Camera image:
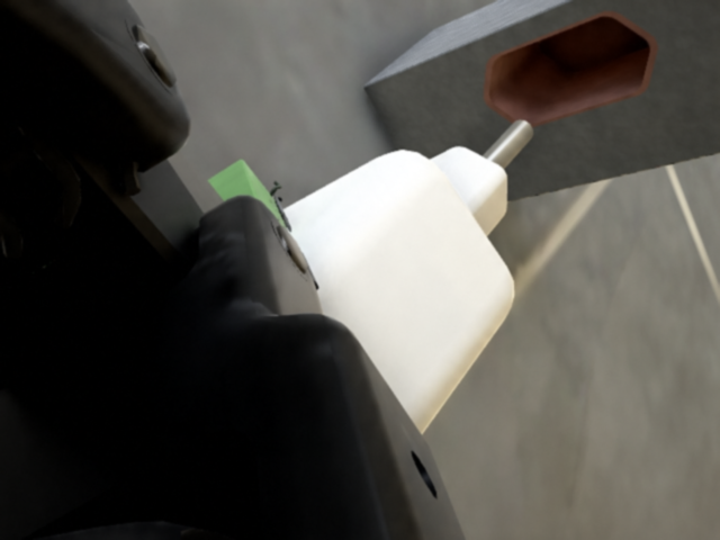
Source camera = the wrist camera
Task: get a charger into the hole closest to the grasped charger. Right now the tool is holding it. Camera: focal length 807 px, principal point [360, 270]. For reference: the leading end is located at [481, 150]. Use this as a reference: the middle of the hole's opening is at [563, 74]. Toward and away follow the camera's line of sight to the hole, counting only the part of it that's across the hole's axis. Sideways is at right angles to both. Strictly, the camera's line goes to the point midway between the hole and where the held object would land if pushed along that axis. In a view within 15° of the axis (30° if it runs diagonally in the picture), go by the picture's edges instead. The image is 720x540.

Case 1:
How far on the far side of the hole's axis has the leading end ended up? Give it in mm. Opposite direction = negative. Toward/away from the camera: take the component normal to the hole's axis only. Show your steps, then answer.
Leading end at [481, 150], hole at [563, 74]
Gap along the axis ≈ 24.2 mm
Pushed straight in, it lands at [537, 89]
Its miss has a component of 28.5 px to the far side
Scale that way ≈ 4.73 px/mm
Offset = 28.5 / 4.73 = 6.0 mm
So: 6.0
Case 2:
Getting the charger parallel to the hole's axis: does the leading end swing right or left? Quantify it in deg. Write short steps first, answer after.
Leading end at [481, 150]
30 mm back along its center line: [390, 246]
If it were straight, that would be at [392, 246]
The difference has a component of 2.3 px left
At about 6.76 px/mm, that's 2.3 / 6.76 = 0.3 mm
Its rear end leans asin(0.3 / 30) = 1° that way, so its leading end points right
So: Left, 1°
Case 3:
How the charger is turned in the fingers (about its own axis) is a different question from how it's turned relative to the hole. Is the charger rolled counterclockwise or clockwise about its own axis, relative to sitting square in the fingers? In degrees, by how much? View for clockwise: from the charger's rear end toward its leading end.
Counterclockwise, 8°
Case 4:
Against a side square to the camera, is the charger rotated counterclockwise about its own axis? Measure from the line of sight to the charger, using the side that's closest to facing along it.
No
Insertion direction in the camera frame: [0.53, -0.57, 0.63]
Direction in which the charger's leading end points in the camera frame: [0.54, -0.56, 0.62]
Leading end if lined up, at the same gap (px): [508, 135]
